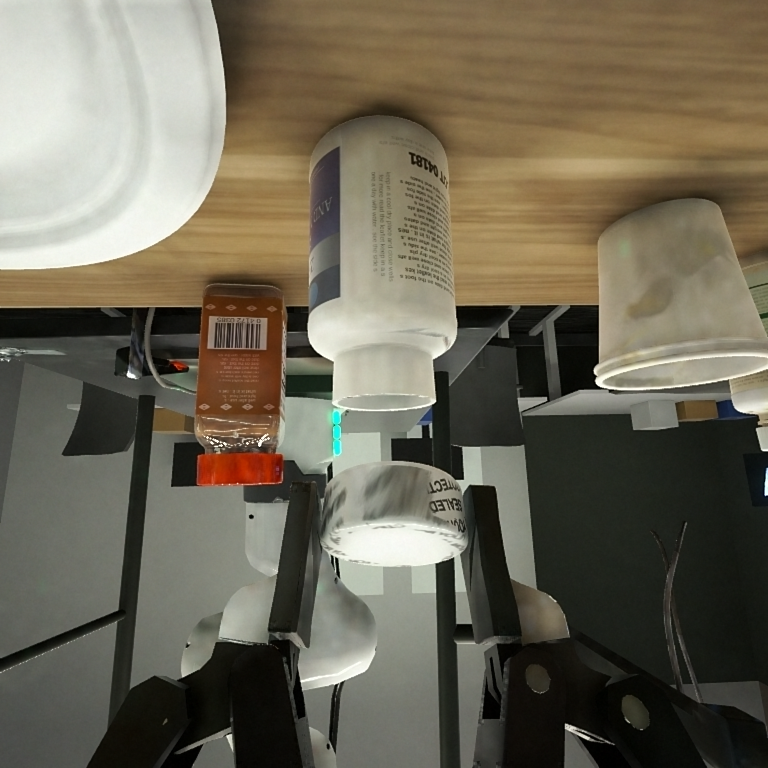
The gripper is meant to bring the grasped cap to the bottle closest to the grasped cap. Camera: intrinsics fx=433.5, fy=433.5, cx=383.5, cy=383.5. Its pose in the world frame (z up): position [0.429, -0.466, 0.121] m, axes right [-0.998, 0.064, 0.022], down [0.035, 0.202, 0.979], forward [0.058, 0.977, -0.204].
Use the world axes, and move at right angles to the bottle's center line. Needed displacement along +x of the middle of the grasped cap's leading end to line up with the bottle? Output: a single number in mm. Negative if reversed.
1.9

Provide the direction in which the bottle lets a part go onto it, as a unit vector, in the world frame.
[0.00, 0.00, -1.00]

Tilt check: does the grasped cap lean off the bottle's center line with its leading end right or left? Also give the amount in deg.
1.4 degrees right

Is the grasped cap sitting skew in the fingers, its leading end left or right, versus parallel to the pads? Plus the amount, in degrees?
0.8 degrees right

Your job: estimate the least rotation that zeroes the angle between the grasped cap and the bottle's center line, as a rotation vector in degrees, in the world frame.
[-26, 0, 0]

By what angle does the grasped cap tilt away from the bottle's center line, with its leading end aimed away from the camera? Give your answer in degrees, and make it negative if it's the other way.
25.8

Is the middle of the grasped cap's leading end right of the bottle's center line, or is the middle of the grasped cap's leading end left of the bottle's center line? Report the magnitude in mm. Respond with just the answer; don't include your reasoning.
1.9 mm right

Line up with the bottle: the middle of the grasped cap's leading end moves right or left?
Left

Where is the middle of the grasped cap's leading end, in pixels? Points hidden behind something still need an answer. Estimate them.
(392,490)

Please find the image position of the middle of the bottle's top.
(384,403)

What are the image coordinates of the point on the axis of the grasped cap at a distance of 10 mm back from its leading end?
(393,524)

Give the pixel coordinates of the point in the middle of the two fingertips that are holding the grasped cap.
(392,489)

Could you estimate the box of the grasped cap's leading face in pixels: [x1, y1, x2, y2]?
[325, 458, 460, 514]

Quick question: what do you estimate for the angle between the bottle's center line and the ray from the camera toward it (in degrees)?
80.8

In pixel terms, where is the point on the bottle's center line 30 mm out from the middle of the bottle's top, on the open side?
(386,506)

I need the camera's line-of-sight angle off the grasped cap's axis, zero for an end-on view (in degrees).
66.2

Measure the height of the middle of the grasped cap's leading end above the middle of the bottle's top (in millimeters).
25.5

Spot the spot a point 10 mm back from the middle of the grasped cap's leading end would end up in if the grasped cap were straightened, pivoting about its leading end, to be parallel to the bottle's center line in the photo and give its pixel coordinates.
(393,526)

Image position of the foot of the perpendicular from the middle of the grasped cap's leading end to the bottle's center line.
(386,490)

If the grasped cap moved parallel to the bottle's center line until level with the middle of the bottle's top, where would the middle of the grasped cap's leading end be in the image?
(390,403)
